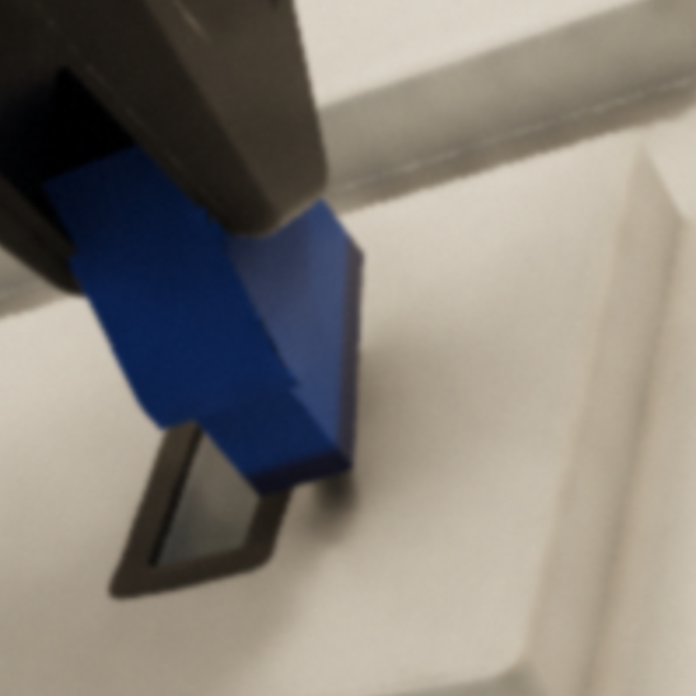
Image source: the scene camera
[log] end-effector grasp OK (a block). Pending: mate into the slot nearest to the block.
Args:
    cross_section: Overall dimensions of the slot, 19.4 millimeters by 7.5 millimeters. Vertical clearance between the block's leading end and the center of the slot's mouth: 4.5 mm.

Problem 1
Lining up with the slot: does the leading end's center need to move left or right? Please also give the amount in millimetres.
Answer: 7.4 mm left

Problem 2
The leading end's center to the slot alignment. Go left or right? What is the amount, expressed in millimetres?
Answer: 7.4 mm left

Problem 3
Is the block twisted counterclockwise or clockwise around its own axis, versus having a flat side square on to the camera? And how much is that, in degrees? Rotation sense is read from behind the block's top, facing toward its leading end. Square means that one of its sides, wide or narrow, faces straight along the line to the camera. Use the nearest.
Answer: 29 degrees clockwise

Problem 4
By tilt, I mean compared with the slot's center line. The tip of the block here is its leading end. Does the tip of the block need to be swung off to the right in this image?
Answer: No.

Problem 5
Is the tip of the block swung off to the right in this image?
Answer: Yes.

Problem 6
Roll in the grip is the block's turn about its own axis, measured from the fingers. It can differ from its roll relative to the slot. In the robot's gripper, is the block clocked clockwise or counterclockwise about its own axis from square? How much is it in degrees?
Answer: 0 degrees

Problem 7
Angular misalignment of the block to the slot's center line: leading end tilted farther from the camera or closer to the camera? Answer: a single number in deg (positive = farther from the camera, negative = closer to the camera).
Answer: 9

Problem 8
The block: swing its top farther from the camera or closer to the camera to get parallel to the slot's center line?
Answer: Farther

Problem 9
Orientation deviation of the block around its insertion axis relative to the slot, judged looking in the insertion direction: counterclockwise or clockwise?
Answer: counterclockwise

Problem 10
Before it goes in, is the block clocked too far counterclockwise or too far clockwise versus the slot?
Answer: counterclockwise

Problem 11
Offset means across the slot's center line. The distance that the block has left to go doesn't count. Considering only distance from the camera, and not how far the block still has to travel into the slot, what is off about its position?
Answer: It is too close to the camera

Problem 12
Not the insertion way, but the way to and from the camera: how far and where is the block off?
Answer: 4.3 mm too close to the camera

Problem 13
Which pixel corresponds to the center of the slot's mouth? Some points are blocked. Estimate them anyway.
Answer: (228, 455)

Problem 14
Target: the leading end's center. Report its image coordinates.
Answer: (312, 372)

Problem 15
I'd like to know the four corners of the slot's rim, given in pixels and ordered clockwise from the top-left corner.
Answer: (213, 371), (308, 345), (244, 547), (144, 569)

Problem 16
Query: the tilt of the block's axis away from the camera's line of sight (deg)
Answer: 49

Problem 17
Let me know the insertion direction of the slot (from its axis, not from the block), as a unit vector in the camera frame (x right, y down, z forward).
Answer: [0.56, 0.67, 0.48]

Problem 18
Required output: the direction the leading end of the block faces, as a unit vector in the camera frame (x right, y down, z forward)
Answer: [0.59, 0.55, 0.59]

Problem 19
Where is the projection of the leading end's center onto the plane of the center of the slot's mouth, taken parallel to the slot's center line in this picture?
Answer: (344, 422)

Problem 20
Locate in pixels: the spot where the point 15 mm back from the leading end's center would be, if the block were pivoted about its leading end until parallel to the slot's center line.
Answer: (199, 198)

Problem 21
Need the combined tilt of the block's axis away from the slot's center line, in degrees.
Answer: 10
